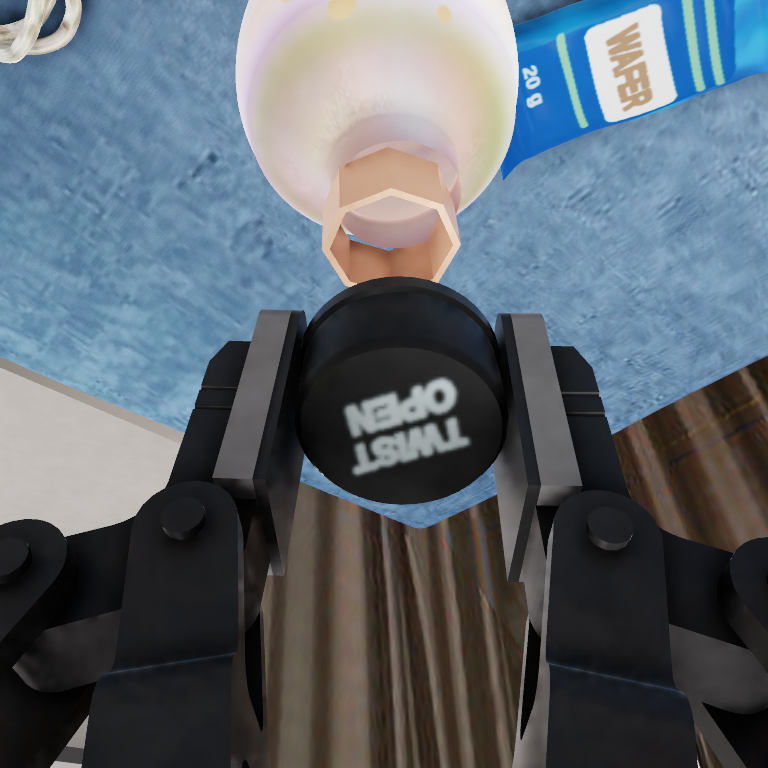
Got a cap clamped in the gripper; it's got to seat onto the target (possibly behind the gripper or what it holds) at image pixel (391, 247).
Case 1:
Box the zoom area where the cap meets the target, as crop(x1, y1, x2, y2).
crop(110, 80, 550, 520)
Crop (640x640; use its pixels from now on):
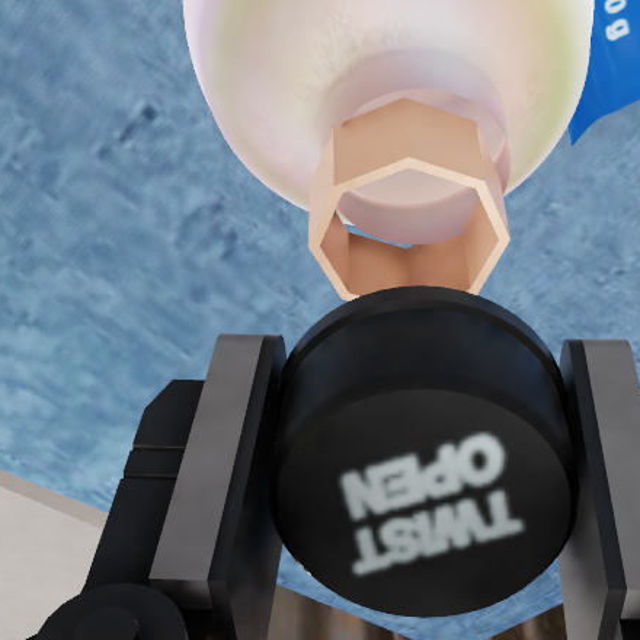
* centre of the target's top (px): (409, 243)
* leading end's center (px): (420, 416)
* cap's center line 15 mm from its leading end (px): (419, 499)
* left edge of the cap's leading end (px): (277, 423)
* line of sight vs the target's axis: 40°
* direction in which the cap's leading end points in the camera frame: [0.03, -0.57, 0.82]
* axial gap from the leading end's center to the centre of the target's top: 34 mm
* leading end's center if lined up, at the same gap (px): (422, 433)

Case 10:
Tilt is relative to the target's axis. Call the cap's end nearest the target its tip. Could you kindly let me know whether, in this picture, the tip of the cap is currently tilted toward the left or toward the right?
The tip is tilted toward the right.

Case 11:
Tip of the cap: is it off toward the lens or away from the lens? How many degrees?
Away from the lens, 16°

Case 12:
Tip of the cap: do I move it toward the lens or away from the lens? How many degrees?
Toward the lens, 16°

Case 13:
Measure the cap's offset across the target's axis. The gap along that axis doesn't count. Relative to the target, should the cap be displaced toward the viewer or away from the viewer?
Away from the viewer
